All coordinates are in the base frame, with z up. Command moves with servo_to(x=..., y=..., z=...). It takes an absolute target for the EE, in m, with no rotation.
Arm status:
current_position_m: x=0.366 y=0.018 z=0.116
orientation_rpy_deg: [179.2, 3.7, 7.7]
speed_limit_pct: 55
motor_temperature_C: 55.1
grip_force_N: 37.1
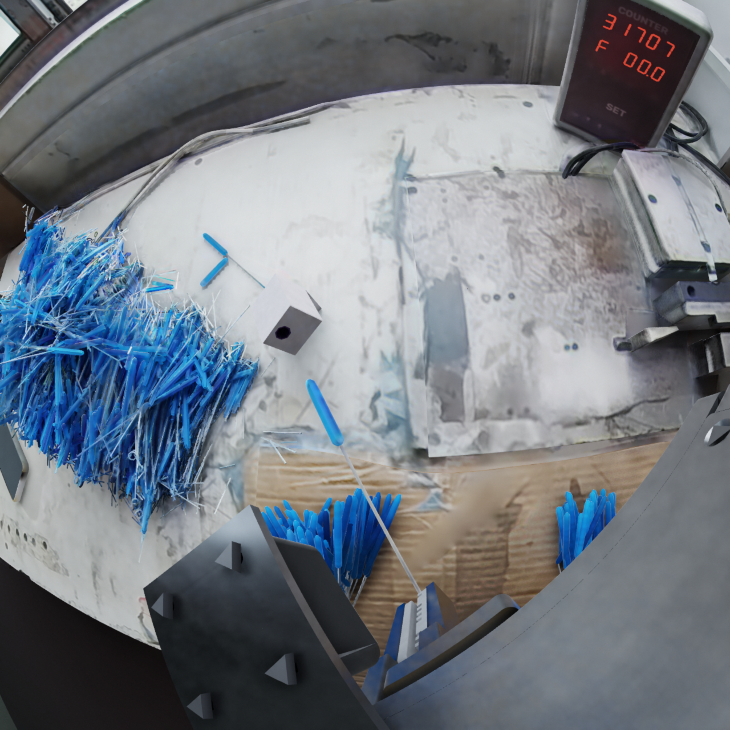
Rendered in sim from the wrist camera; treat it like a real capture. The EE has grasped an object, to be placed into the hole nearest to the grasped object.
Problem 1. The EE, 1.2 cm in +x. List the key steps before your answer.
Now at x=0.366 y=0.018 z=0.116
Move by x=0.012 y=0.000 z=0.000
x: 0.366 + 0.012 = 0.378
y: 0.018 + 0.000 = 0.018
z: 0.116 + 0.000 = 0.116
=> servo_to(x=0.378, y=0.018, z=0.116)
